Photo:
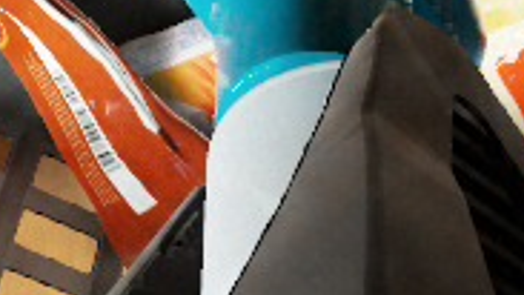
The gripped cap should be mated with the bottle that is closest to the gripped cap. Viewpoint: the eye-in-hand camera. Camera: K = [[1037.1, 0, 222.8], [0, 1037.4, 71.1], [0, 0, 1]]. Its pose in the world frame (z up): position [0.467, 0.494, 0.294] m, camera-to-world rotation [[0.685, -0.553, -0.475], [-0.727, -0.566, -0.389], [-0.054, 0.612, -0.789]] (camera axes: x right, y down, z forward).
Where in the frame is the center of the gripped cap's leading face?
x=340, y=158
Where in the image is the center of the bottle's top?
x=314, y=137
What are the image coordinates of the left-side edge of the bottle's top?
x=213, y=140
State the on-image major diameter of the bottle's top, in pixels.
203 px
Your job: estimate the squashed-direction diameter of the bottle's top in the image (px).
152 px
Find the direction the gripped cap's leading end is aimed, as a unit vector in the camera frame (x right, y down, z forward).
[0.01, -0.66, 0.75]
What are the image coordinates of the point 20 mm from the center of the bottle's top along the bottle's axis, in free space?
x=317, y=255
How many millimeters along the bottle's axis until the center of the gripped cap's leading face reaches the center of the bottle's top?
3.6 mm
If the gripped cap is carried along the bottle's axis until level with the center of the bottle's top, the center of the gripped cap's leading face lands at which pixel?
x=339, y=138
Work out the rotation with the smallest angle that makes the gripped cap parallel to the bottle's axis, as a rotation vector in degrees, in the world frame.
[-4, 1, 0]
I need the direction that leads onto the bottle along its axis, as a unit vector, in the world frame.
[0.00, 0.00, -1.00]
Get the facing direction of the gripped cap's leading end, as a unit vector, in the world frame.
[0.01, 0.07, -1.00]
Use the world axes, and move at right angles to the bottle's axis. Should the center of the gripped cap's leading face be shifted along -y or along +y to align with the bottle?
+y
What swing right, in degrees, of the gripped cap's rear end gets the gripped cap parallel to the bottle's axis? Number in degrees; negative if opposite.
-2
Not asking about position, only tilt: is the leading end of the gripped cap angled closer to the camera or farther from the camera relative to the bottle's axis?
closer
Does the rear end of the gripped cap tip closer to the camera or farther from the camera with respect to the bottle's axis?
farther
